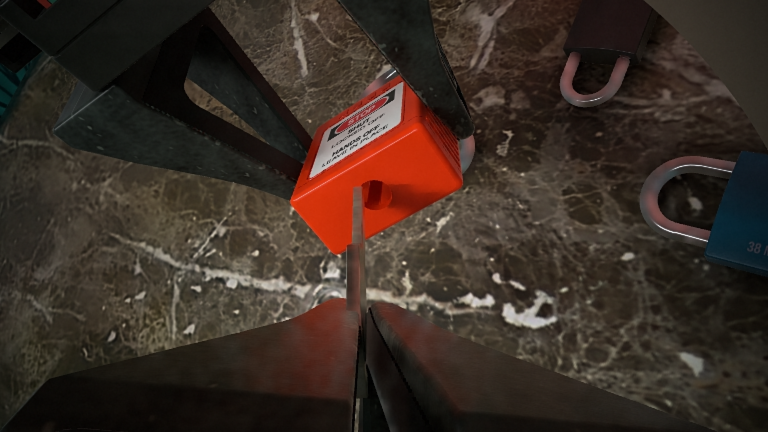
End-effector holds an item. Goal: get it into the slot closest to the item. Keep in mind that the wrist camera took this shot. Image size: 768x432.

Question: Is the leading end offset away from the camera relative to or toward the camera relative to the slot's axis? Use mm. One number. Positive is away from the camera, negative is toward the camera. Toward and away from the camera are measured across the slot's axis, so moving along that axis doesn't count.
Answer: -1.6

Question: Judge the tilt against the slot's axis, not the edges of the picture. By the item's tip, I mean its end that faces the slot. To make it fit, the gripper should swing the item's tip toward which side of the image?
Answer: Right

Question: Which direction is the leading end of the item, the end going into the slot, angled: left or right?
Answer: left

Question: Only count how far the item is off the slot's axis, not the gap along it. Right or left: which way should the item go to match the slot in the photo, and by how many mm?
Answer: Right, 3.7 mm

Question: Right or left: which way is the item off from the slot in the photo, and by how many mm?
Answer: Left, 3.7 mm

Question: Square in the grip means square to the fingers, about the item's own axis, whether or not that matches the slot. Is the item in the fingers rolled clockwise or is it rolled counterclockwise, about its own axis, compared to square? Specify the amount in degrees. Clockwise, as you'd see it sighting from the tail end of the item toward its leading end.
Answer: 10° counterclockwise

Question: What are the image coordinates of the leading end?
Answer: [359, 194]

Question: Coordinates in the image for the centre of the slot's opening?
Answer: [374, 195]

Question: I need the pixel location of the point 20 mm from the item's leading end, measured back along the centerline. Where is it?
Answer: [358, 241]

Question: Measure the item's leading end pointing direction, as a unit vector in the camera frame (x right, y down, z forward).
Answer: [-0.03, -0.52, 0.86]

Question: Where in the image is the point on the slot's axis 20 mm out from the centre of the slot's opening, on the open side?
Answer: [368, 241]

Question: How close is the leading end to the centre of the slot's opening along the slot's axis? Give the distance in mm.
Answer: 3.5 mm

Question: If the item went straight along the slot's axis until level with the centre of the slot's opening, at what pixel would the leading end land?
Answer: [360, 187]
